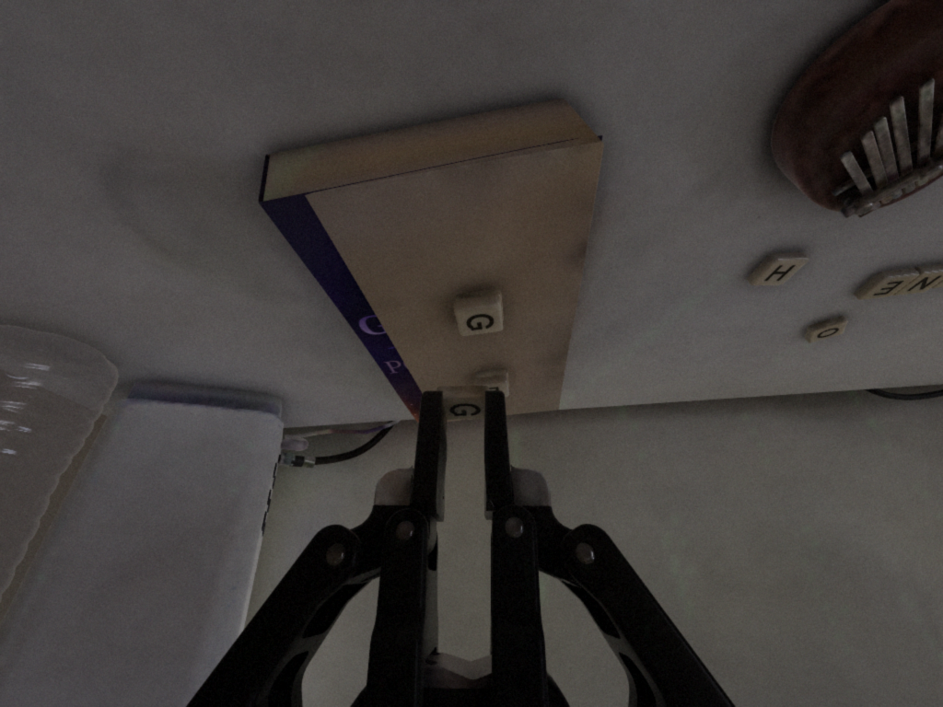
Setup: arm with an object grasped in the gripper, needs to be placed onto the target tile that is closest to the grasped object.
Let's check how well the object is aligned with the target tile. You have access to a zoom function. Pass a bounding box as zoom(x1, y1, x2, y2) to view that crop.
zoom(380, 280, 560, 460)
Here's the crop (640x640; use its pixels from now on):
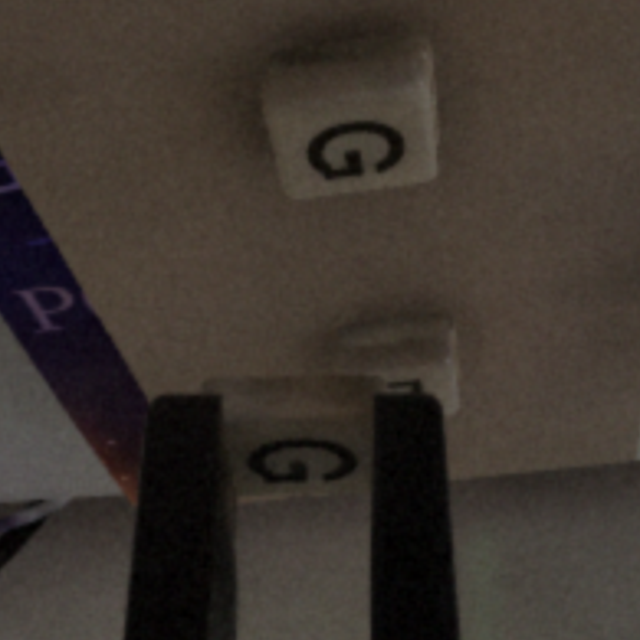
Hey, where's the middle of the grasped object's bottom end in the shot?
(298, 418)
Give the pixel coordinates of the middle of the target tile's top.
(354, 147)
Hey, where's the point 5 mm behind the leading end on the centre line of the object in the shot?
(297, 460)
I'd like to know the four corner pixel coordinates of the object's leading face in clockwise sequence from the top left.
(198, 376), (387, 372), (387, 455), (218, 458)
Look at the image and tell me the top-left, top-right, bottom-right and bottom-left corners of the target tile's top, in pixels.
(259, 107), (430, 84), (439, 184), (286, 204)
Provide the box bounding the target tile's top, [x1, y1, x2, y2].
[259, 84, 439, 204]
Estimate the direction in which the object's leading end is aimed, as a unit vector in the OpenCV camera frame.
[0.00, -0.82, 0.57]
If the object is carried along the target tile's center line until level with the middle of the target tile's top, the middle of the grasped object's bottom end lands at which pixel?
(283, 176)
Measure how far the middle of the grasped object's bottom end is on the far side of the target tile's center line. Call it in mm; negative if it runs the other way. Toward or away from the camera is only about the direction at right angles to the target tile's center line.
5
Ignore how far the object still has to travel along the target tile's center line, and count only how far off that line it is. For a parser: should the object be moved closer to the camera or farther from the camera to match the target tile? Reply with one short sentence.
It should be moved closer to the camera.
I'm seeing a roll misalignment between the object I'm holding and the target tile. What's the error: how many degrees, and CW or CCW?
6° CW
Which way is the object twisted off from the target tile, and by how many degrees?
Clockwise, 6°
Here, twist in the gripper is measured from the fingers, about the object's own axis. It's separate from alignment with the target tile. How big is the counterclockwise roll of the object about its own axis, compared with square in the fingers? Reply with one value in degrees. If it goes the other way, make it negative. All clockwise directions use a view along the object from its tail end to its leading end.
0
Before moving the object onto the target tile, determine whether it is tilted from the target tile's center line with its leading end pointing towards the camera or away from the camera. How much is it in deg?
2° away
